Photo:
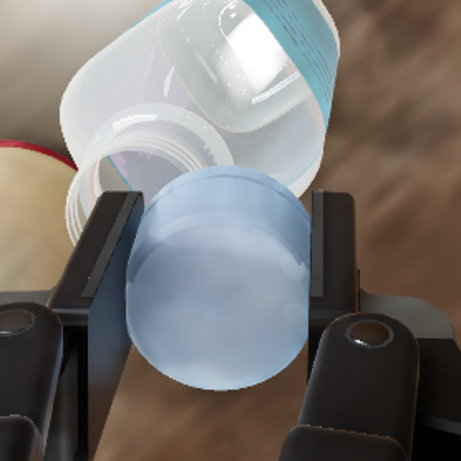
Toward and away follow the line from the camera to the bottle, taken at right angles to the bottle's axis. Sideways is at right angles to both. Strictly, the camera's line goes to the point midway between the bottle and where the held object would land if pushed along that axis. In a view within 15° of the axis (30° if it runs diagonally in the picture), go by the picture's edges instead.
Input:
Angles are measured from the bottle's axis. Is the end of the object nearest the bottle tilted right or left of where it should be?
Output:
left
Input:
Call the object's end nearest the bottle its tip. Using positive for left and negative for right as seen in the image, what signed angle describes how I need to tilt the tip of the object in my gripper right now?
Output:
-7°
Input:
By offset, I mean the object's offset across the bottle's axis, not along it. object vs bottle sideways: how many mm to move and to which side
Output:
16.7 mm, left
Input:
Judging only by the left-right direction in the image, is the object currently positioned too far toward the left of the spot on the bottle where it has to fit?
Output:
No
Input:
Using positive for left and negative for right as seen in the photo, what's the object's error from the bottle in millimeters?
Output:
-16.7 mm
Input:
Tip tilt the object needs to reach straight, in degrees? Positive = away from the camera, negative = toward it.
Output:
+5°
